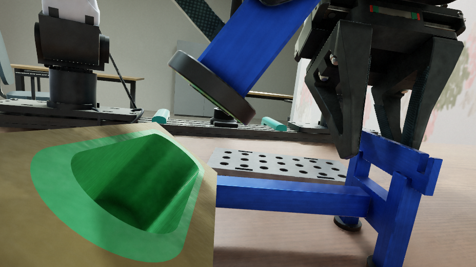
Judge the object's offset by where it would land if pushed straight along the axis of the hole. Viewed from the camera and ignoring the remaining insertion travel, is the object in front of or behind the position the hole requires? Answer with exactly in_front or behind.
behind
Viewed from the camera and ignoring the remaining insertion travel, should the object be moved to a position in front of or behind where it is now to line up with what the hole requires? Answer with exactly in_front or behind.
in_front
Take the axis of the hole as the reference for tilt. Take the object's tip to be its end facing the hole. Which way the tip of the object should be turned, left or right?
It should be turned to the left.
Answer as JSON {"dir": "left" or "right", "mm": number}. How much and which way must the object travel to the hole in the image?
{"dir": "right", "mm": 2.9}
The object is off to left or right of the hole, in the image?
Left
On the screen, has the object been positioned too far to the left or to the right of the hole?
It has been positioned too far to the left.
